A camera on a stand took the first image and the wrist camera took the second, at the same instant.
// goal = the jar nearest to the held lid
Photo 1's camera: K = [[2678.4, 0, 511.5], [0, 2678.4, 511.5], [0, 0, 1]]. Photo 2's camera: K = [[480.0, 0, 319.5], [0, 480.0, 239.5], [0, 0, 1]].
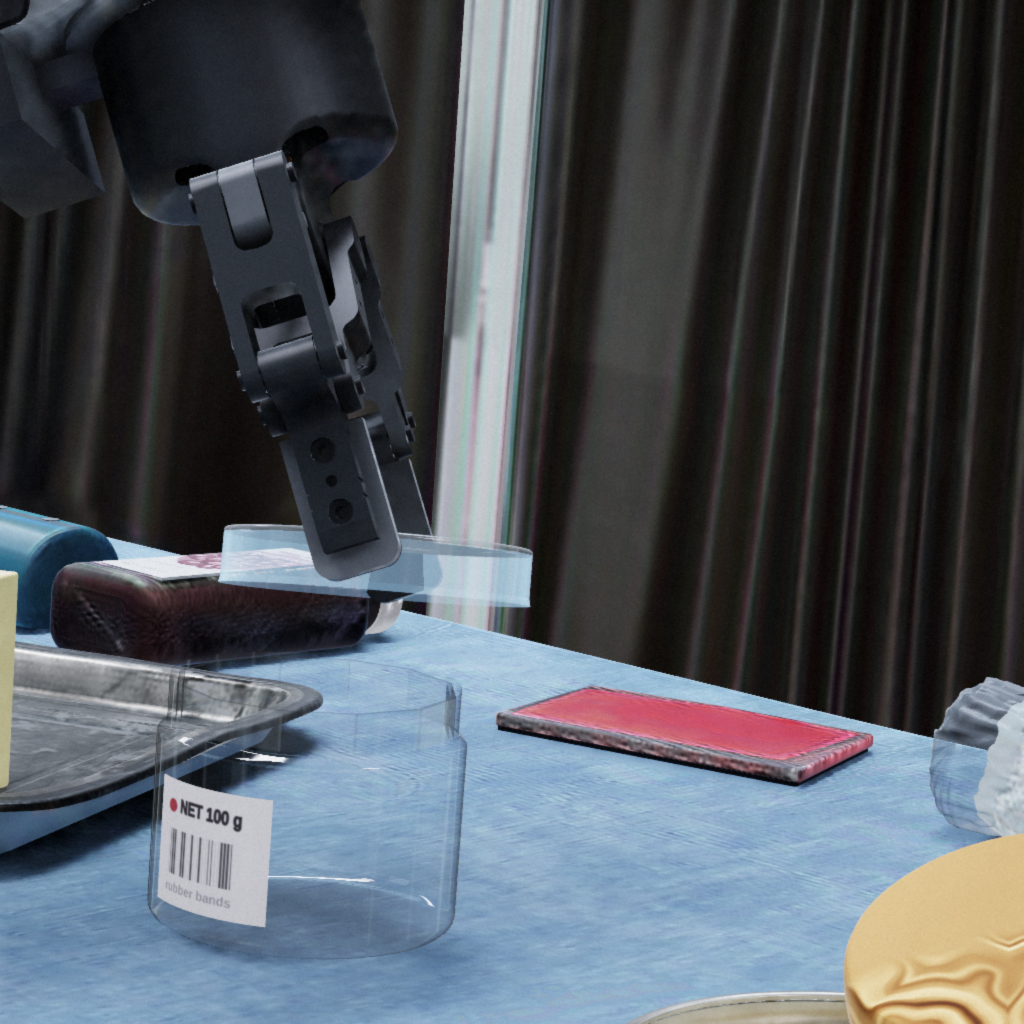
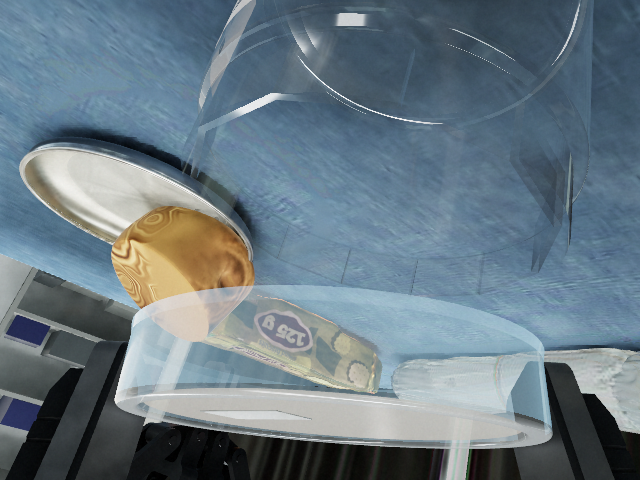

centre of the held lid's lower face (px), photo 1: [374, 594]
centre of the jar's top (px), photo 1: [317, 683]
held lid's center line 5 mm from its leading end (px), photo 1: [376, 575]
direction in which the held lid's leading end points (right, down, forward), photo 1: [-0.08, 1.00, -0.06]
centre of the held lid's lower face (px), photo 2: [333, 355]
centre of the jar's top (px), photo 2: [360, 225]
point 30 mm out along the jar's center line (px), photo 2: [324, 362]
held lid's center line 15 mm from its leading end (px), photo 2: [328, 429]
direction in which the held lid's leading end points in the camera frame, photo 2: [0.07, -0.89, 0.44]
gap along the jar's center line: 25.3 mm
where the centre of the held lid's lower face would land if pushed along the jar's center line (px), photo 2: [359, 252]
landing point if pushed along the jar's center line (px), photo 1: [368, 687]
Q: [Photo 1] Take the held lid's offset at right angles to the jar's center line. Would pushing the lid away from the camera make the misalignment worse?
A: No
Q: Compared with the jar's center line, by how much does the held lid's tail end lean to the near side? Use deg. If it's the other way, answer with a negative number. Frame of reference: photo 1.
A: -11
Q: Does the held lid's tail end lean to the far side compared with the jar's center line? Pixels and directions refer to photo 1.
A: yes
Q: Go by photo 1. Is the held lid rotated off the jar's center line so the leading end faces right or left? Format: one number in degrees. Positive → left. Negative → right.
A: 1
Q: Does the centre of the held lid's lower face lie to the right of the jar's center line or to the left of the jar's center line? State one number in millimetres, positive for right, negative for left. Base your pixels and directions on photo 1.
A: 13.8
